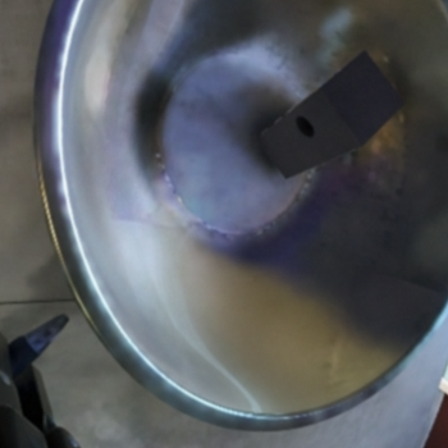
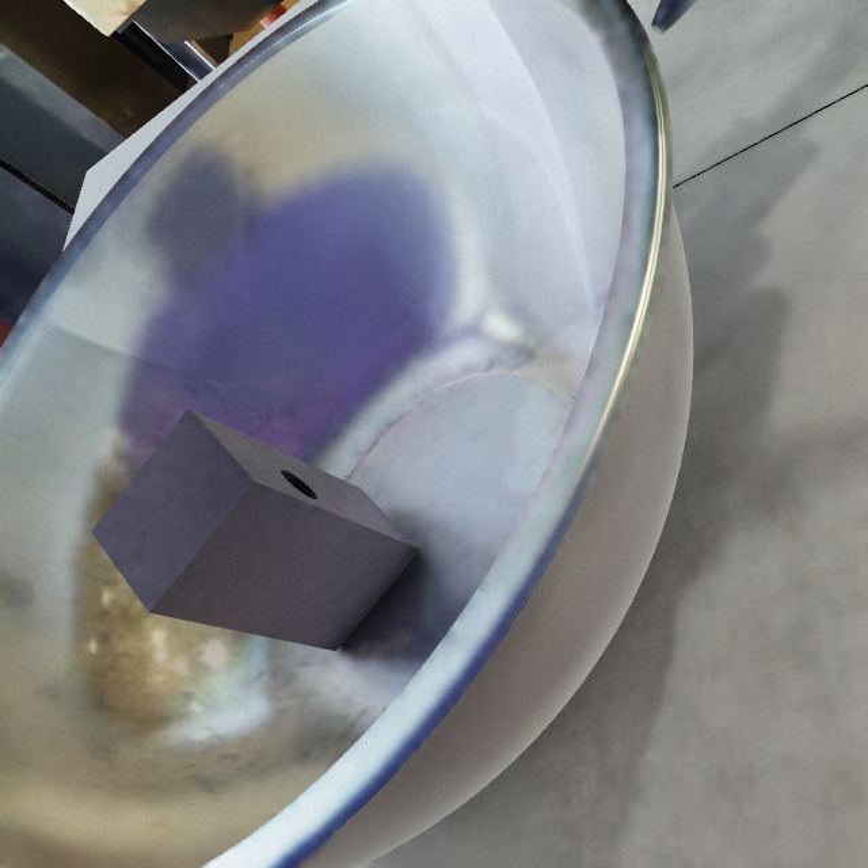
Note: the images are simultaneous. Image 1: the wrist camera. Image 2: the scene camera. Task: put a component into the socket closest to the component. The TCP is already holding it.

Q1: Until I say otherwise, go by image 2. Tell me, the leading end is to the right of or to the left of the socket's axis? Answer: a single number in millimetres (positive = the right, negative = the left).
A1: -1.7
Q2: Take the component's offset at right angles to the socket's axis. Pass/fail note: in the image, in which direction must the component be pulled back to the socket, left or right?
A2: Right
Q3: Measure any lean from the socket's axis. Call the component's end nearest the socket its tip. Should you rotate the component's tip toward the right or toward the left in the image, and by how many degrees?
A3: Toward the left, 4.4°
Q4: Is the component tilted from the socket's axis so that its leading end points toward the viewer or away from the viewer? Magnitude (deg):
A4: away, 2.8°
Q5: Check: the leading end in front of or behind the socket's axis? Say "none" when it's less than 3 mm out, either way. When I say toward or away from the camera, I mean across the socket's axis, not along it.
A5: in front
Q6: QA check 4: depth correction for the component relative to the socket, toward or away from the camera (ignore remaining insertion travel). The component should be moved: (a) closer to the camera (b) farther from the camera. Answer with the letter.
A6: b
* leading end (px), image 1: (67, 316)
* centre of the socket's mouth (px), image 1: (305, 126)
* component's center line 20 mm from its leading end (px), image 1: (20, 353)
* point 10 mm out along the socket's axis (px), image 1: (288, 140)
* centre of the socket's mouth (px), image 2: (299, 484)
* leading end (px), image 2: (656, 29)
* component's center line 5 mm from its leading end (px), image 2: (672, 6)
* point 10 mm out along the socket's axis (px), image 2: (329, 446)
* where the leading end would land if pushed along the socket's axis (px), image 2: (290, 482)
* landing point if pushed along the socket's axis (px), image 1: (308, 122)
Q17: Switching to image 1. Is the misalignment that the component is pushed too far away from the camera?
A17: No
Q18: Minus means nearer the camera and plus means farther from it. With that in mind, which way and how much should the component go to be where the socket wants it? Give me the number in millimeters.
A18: +3.9 mm
